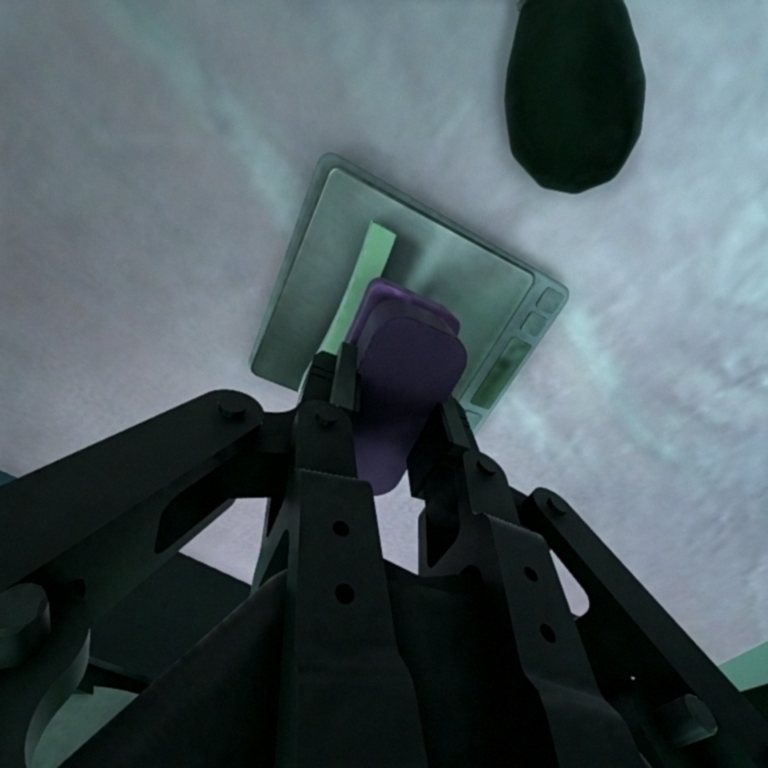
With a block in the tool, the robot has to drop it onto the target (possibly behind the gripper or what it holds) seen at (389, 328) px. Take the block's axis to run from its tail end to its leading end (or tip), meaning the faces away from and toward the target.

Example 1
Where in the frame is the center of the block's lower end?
(377, 365)
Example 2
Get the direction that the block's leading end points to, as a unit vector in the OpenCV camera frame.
[-0.08, -0.43, 0.90]
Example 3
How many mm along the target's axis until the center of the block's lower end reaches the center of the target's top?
30.0 mm
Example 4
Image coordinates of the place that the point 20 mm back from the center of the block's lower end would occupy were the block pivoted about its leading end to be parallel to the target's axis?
(380, 388)
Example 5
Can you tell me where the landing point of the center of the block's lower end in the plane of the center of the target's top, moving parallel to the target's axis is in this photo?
(374, 339)
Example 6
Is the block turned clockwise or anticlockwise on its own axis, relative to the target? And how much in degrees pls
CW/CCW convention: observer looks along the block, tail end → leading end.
Anticlockwise, 1 degree
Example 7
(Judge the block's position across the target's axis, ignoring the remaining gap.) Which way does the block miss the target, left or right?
left
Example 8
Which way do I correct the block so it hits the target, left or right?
right
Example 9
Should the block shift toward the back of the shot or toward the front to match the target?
Toward the front
